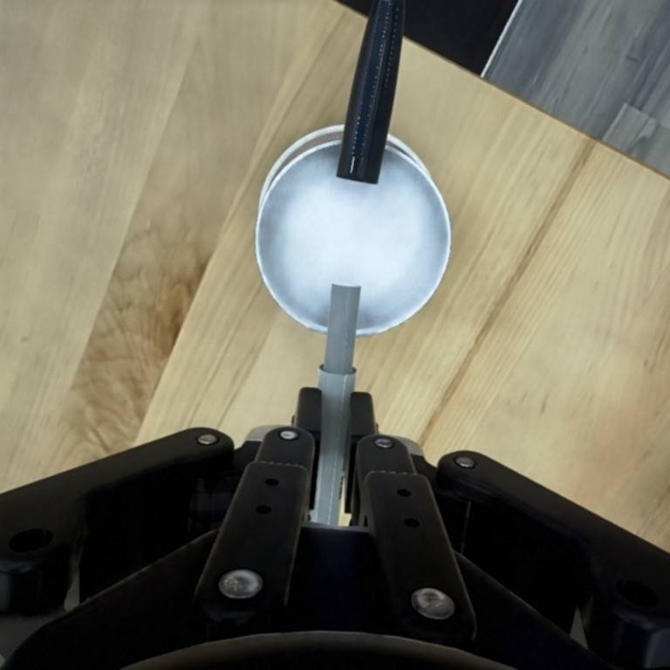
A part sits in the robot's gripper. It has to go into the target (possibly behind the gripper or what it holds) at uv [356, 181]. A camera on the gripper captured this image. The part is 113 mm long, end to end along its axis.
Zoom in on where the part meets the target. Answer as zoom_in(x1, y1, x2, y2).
zoom_in(250, 160, 490, 400)
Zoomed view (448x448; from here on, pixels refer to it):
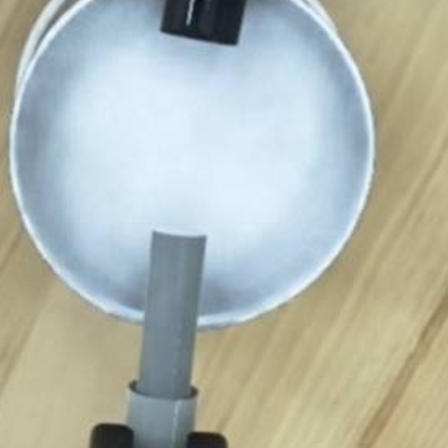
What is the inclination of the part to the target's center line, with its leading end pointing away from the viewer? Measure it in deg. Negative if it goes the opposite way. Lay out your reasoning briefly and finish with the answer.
Leading end at [179, 231]
30 mm back along its center line: [161, 407]
If it were straight, that would be at [146, 403]
The difference has a component of 1.7 px toward the viewer
At about 2.01 px/mm, that's 1.7 / 2.01 = 0.8 mm
Its rear end leans asin(0.8 / 30) = 2° that way, so its leading end points away from the viewer
Answer: 2
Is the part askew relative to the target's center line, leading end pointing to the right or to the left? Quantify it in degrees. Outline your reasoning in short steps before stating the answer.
Leading end at [179, 231]
30 mm back along its center line: [161, 407]
If it were straight, that would be at [146, 403]
The difference has a component of 15.1 px to the right
At about 5.95 px/mm, that's 15.1 / 5.95 = 2.5 mm
Its rear end leans asin(2.5 / 30) = 5° that way, so its leading end points to the left
Answer: Left, 5 degrees
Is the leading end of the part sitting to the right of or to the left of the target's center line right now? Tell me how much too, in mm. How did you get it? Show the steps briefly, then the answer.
Leading end at [179, 231], target at [198, 40]
Gap along the axis ≈ 29.7 mm
Pushed straight in, it lands at [215, 43]
Its miss has a component of 17.6 px to the right
Scale that way ≈ 6.49 px/mm
Offset = 17.6 / 6.49 = 2.7 mm
Answer: Right, 2.7 mm
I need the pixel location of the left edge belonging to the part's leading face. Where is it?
[151, 228]
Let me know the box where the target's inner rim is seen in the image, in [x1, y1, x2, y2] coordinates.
[165, 34, 230, 46]
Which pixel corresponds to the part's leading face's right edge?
[207, 234]
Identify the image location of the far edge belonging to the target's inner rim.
[198, 40]
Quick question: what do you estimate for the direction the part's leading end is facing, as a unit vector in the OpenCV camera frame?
[0.10, -0.97, -0.24]
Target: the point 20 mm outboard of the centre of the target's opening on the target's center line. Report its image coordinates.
[174, 167]
